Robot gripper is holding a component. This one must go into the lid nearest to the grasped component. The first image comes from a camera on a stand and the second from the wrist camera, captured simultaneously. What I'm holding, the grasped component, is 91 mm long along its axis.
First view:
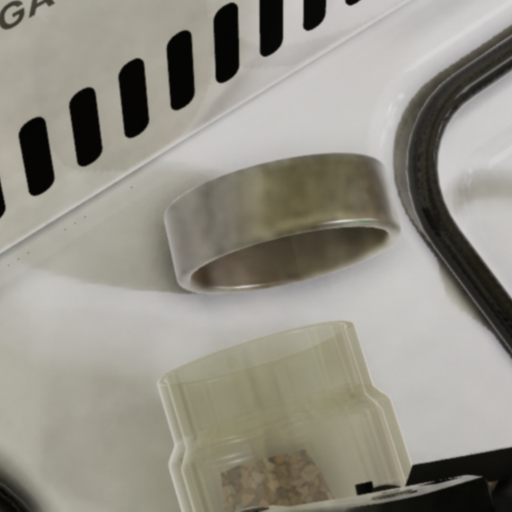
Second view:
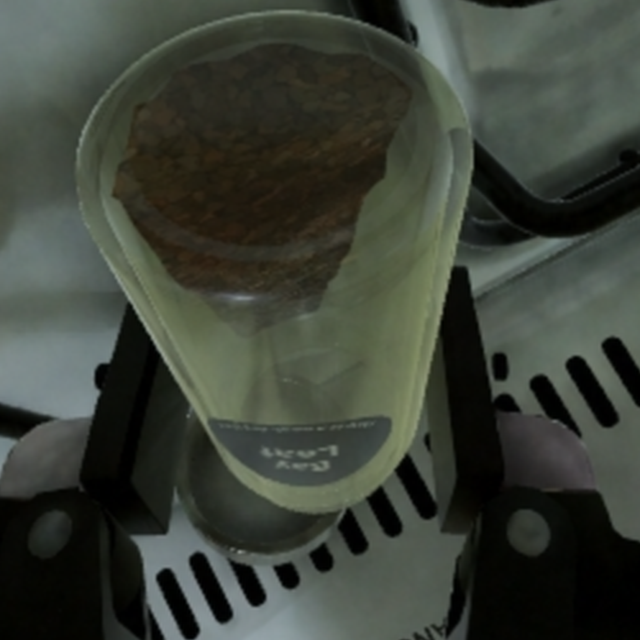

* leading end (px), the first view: [255, 353]
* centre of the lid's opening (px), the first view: [289, 260]
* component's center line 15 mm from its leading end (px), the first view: [279, 431]
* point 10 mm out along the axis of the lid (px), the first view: [301, 310]
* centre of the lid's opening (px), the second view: [266, 454]
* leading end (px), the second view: [317, 421]
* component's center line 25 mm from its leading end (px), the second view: [310, 375]
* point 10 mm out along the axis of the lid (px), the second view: [264, 440]
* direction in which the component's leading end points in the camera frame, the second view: [0.04, 0.58, 0.81]
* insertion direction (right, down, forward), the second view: [-0.05, 0.60, 0.80]
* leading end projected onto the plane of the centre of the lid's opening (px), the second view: [315, 446]
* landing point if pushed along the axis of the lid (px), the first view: [235, 265]
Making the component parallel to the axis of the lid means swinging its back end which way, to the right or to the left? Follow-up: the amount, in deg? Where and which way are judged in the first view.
4 degrees left
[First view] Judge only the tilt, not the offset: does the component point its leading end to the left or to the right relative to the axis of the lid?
left
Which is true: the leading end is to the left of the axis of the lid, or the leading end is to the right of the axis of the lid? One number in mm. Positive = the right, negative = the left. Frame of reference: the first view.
-10.2
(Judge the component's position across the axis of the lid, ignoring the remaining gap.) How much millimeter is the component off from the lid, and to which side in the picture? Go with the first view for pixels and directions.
10.2 mm to the left
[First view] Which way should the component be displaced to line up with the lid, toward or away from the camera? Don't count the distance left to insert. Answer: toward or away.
away
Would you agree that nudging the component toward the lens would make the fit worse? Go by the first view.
Yes
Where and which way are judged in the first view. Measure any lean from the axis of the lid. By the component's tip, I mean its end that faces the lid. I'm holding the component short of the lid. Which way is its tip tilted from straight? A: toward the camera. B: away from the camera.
A
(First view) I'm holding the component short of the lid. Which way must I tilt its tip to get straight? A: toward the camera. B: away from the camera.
B
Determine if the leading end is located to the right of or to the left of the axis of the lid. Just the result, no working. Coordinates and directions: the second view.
right
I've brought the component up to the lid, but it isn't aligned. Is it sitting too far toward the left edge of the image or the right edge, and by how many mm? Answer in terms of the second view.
The right edge, 11.7 mm
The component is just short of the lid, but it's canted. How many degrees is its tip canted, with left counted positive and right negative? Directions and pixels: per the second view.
-5°
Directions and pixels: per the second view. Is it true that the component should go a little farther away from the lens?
No
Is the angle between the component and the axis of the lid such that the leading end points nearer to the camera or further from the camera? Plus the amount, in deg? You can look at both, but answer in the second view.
1 degree further
